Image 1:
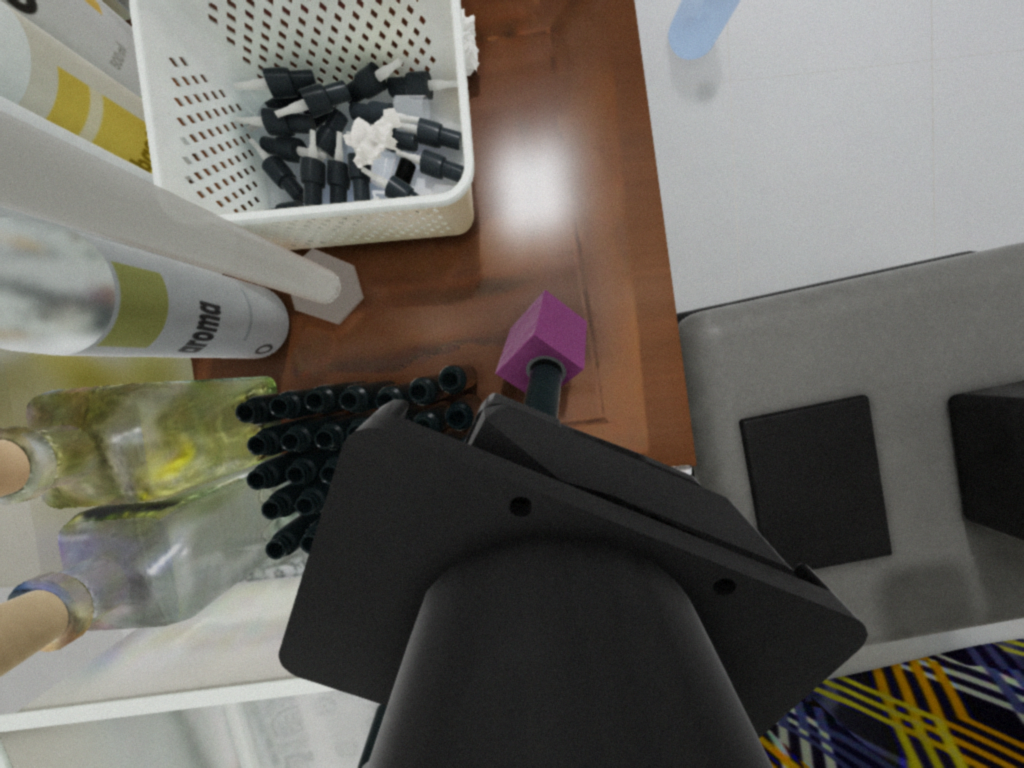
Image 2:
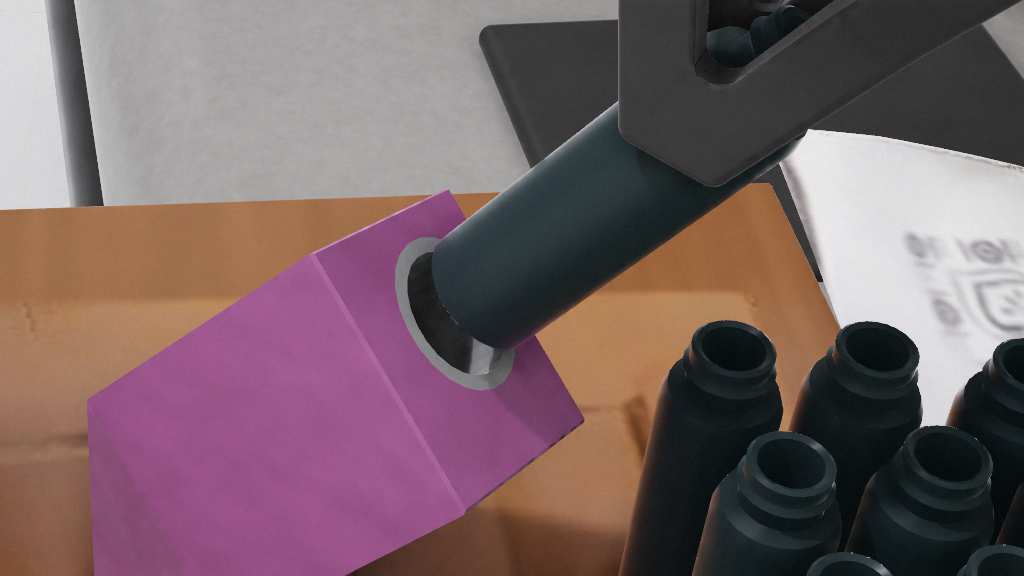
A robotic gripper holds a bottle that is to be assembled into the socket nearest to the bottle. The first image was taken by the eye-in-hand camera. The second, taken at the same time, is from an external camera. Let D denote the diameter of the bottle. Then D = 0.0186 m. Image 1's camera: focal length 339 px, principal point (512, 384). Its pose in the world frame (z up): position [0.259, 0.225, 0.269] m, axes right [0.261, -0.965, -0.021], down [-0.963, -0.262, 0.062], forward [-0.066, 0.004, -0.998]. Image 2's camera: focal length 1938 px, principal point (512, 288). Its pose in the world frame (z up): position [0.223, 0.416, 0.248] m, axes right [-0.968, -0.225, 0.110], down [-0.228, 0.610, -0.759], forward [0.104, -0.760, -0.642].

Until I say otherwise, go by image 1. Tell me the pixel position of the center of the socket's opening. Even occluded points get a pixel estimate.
(545, 371)

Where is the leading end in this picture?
(545, 376)

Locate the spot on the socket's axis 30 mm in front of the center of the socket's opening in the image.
(539, 408)

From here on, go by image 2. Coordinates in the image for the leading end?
(479, 293)

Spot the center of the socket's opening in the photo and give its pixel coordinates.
(456, 312)

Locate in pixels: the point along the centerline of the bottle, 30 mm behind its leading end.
(624, 185)

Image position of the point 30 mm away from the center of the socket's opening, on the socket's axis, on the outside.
(612, 220)

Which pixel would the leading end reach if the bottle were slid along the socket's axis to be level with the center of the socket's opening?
(453, 308)

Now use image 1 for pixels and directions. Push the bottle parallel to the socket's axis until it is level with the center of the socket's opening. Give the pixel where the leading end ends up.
(546, 371)

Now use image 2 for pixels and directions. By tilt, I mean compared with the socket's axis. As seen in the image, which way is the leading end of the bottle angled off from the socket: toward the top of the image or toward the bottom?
bottom

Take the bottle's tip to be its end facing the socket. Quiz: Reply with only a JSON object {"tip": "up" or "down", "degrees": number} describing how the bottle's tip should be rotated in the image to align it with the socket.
{"tip": "up", "degrees": 5}

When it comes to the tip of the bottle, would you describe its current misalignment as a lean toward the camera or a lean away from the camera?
Away
